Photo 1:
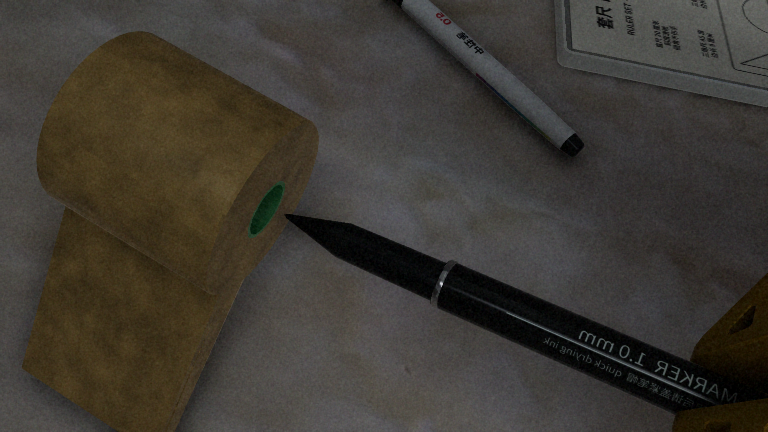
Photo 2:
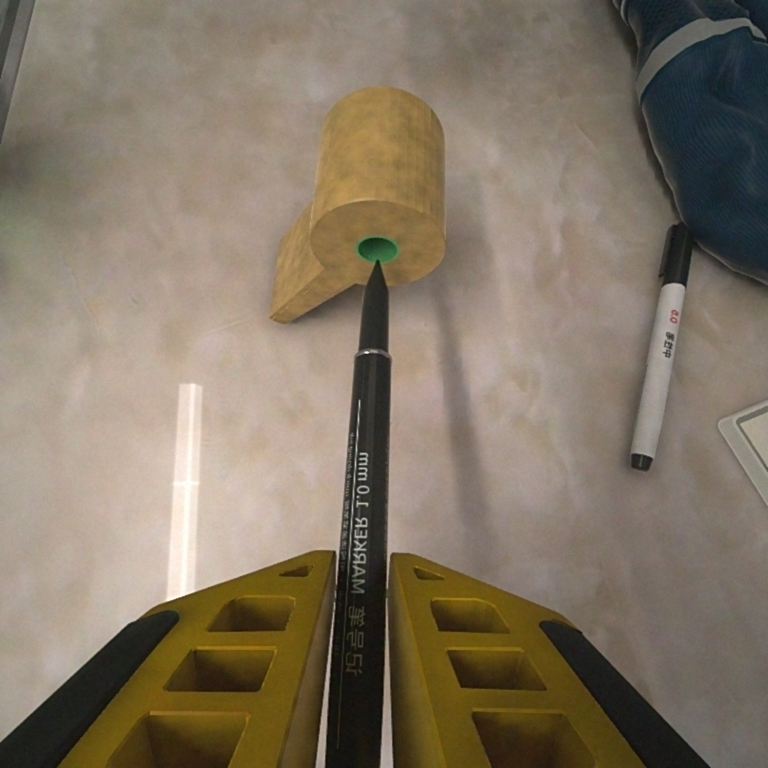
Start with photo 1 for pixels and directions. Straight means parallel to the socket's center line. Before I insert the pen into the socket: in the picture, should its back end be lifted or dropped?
Dropped
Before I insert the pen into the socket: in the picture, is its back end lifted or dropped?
Lifted
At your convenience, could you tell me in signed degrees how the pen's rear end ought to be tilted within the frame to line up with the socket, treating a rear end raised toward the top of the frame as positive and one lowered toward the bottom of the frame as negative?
-6°
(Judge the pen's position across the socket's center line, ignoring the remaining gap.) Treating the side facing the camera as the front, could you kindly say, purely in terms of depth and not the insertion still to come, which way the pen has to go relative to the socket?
Toward the back
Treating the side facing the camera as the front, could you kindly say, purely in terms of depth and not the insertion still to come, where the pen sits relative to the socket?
In front of it
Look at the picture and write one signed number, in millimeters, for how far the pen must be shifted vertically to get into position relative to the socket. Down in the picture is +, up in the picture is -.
+1 mm
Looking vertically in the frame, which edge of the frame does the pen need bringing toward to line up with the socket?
The bottom edge
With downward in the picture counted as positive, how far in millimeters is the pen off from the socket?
-1 mm
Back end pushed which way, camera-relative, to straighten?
Away from the camera.
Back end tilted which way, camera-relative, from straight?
Toward the camera.
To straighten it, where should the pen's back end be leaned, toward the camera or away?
It should be leaned away from the camera.
